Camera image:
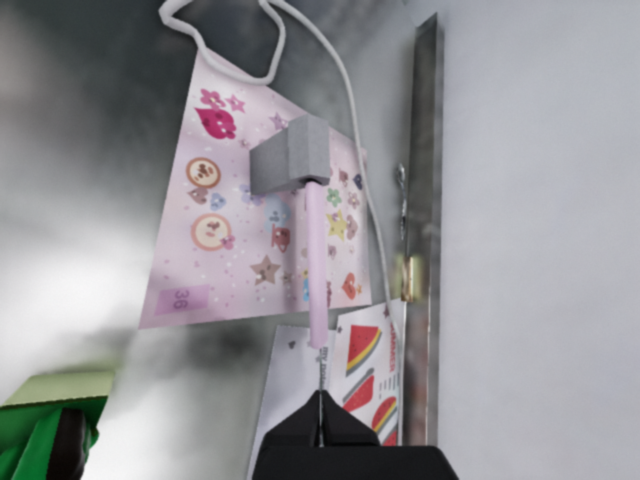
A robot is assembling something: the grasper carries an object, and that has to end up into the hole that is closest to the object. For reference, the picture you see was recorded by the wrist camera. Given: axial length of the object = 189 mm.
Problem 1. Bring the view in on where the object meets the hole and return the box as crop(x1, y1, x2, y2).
crop(260, 160, 370, 270)
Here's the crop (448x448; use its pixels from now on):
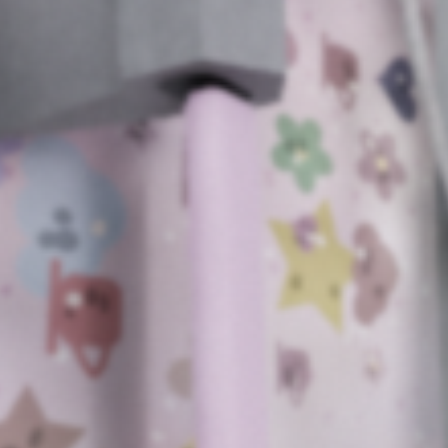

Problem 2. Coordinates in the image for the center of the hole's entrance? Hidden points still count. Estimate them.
(205, 91)

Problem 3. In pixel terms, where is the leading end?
(221, 95)

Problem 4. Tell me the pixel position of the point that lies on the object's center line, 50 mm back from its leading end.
(229, 395)

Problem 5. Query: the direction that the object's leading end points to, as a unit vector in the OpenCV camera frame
[-0.03, -1.00, 0.03]

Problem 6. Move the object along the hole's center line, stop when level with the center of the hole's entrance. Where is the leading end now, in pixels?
(221, 85)

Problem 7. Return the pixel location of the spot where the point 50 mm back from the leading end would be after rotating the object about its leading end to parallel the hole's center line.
(233, 395)

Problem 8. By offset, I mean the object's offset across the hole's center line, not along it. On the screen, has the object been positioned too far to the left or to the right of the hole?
It has been positioned too far to the right.

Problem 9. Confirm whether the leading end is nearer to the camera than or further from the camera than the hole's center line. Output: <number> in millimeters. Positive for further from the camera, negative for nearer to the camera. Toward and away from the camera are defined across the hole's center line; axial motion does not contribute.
-2.9

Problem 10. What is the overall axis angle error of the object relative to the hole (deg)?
1 degree
